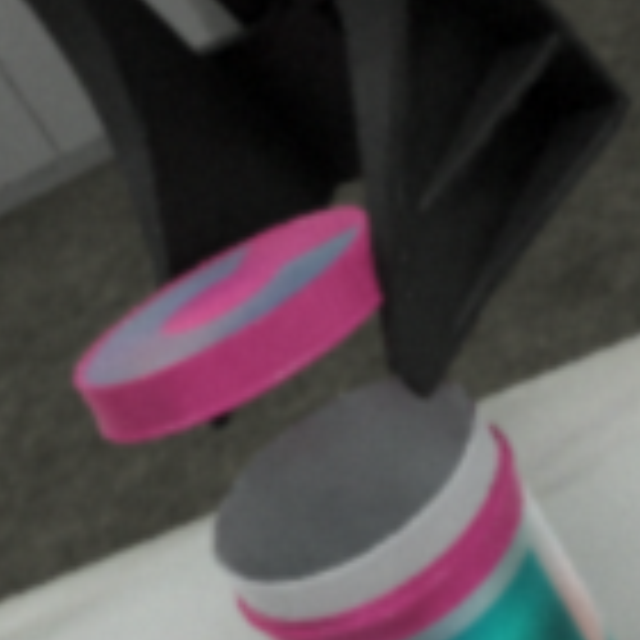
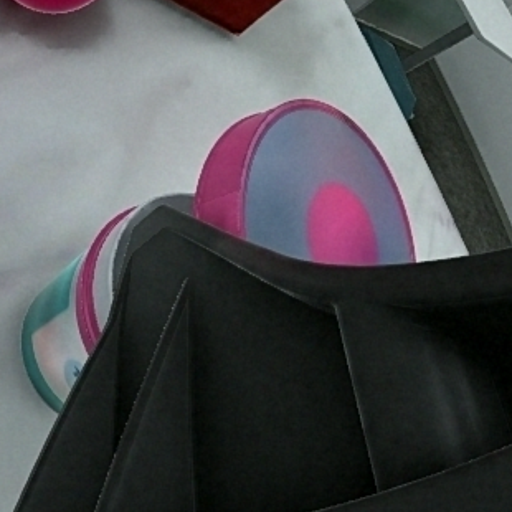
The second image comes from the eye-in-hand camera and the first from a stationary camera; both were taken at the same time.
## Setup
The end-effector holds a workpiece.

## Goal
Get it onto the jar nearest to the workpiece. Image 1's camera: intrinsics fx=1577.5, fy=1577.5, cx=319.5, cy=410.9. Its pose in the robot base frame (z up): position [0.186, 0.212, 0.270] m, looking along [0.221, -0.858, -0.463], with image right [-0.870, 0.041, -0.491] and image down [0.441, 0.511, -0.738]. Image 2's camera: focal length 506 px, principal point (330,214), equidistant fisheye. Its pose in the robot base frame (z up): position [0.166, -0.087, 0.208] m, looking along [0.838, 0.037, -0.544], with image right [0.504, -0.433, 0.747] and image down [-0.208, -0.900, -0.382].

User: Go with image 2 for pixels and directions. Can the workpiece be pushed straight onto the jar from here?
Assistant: No. Tilt the workpiece's back end 10° toward the top of the picture, pivoting on its leading end. Move the workpiece 1 mm nearer to the camera. Then push it straight on.
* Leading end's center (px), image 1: (248,344)
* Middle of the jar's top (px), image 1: (340,475)
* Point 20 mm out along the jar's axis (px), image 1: (296,410)
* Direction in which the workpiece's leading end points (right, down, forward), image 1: [0.48, 0.82, 0.32]
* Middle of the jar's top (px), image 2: (211,295)
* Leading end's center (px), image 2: (306,250)
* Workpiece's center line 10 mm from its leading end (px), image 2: (338,243)
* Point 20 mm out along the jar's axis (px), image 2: (254,274)
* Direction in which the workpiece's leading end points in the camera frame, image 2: [-0.80, 0.22, 0.56]
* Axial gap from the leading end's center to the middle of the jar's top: 39 mm
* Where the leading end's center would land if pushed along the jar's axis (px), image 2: (212,294)
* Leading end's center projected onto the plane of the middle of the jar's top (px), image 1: (337,476)
